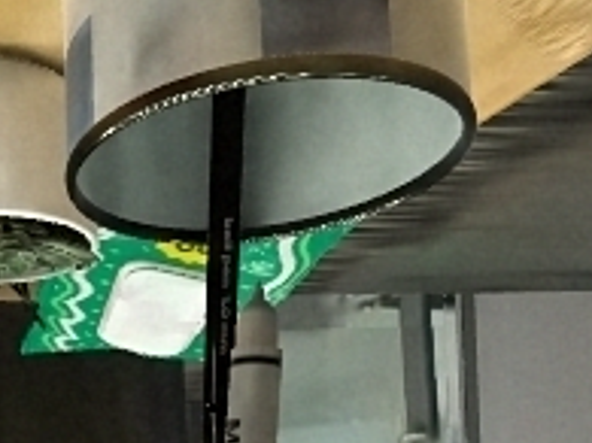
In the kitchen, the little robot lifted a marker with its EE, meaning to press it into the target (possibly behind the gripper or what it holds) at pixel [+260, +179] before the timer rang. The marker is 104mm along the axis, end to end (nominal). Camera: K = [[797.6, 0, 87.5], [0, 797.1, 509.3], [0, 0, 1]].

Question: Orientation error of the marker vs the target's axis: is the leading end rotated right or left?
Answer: right

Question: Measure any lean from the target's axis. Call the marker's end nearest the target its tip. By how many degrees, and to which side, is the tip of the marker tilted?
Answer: 5° to the right

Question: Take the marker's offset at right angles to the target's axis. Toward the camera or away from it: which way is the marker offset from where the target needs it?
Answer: Away

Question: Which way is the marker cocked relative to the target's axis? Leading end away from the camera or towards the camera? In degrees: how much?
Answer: 2° away
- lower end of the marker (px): [259, 281]
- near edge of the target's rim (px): [257, 82]
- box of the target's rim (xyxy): [79, 77, 462, 242]
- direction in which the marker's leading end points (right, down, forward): [0.05, -1.00, 0.02]
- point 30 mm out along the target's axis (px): [268, 336]
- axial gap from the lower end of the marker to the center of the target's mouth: 14.5 mm
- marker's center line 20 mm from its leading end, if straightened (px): [263, 375]
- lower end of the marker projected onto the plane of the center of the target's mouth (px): [255, 212]
